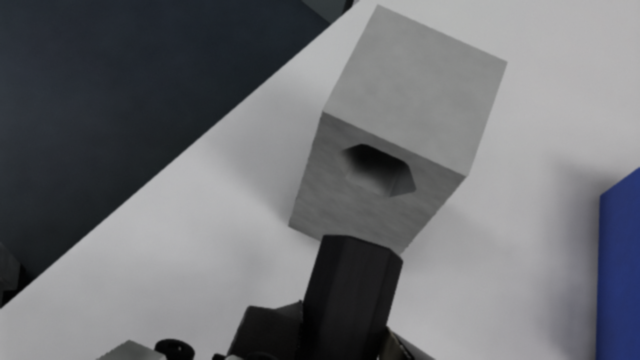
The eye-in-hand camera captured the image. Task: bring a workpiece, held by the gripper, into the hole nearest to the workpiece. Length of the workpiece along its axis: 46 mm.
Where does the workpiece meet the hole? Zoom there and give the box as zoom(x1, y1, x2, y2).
zoom(200, 40, 520, 360)
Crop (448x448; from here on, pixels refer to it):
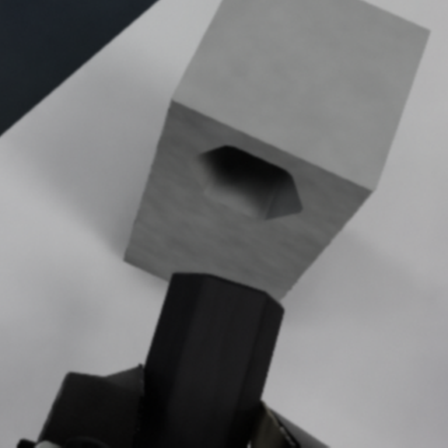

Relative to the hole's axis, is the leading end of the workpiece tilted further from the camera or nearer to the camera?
nearer

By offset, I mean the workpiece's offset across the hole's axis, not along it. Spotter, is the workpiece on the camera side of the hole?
No

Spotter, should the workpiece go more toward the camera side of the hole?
Yes

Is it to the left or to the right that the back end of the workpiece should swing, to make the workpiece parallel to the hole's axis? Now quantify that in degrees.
7 degrees left

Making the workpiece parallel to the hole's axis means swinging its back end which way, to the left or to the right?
left
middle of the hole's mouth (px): (245, 184)
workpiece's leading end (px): (229, 288)
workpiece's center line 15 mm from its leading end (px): (207, 366)
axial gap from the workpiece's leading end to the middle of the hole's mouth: 18.6 mm
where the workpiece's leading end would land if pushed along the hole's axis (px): (262, 209)
